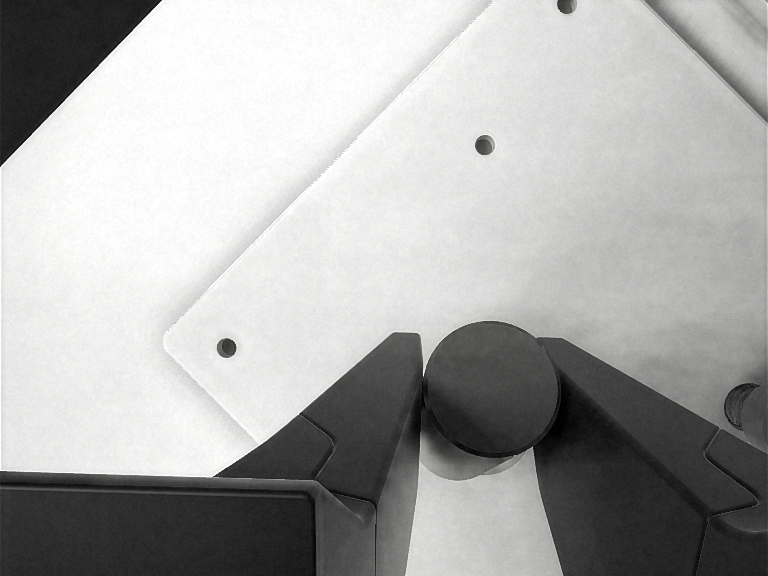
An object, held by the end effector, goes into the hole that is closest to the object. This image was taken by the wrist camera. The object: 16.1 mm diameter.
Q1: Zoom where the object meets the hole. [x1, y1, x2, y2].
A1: [300, 226, 650, 576]
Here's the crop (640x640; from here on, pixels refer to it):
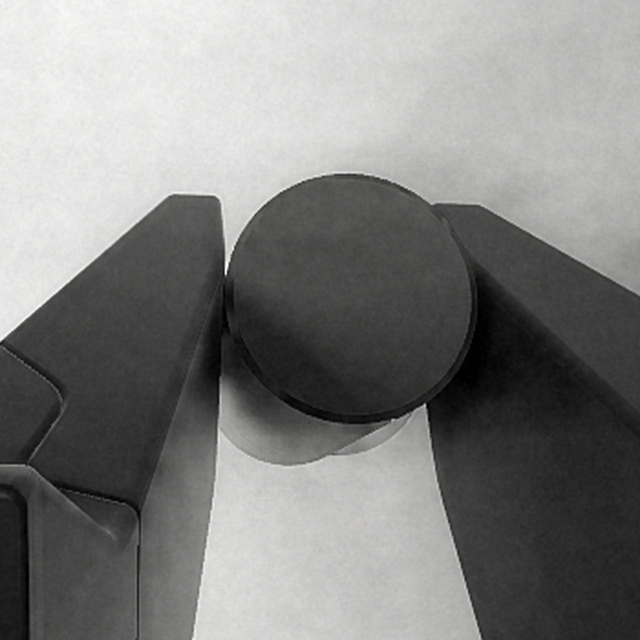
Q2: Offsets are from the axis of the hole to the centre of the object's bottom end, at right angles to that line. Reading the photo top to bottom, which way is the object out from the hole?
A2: Toward the top
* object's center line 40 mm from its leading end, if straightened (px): (329, 499)
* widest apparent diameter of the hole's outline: 168 px
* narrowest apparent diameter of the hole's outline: 166 px
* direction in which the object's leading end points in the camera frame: [0.00, 0.29, 0.96]
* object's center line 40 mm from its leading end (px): (334, 316)
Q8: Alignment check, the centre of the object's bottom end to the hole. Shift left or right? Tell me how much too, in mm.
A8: right, 6 mm
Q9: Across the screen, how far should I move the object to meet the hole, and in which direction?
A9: 6 mm to the right
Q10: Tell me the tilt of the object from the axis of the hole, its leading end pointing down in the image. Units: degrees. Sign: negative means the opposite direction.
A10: +18
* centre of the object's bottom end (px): (286, 380)
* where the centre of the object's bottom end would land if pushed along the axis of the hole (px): (280, 362)
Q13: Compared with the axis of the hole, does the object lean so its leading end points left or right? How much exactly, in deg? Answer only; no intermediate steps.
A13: left, 1°
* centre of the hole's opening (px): (338, 371)
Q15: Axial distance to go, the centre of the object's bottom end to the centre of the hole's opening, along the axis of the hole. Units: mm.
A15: Can't tell exactly from nearly end-on: about 4 to 20 mm. A look from the side would help.
